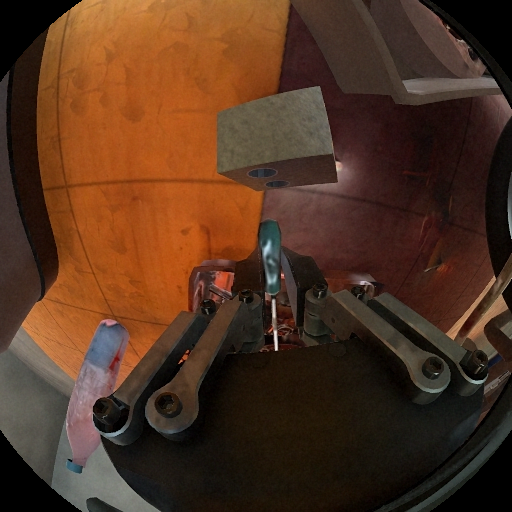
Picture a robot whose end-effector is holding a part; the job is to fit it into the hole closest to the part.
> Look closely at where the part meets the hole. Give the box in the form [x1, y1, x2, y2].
[170, 130, 360, 320]
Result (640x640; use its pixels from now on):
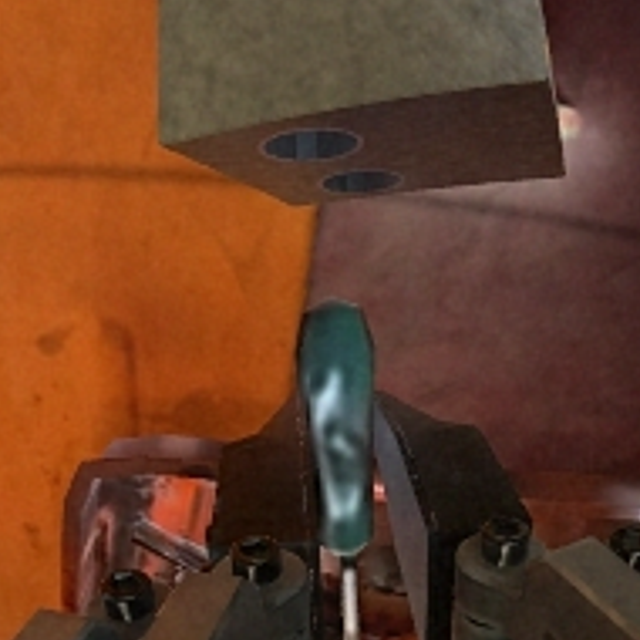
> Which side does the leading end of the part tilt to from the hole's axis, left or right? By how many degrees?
Left, 1°
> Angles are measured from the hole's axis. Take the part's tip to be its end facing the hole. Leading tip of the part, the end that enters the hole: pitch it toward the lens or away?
Away
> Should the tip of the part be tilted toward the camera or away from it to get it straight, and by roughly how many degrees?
Away from the camera, 5°
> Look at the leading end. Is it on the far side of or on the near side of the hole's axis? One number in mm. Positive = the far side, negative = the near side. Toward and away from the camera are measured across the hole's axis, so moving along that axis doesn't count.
4
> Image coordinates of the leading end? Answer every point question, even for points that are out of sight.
[331, 295]
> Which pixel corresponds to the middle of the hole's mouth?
[310, 145]
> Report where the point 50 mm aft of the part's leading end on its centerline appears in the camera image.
[347, 559]
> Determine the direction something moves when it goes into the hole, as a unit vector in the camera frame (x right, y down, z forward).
[-0.05, -1.00, -0.07]
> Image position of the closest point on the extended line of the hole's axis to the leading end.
[319, 294]
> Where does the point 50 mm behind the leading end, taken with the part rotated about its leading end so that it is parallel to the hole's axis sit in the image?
[343, 566]
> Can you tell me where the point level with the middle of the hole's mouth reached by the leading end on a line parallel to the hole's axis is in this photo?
[322, 151]
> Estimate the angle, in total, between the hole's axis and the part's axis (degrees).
5°
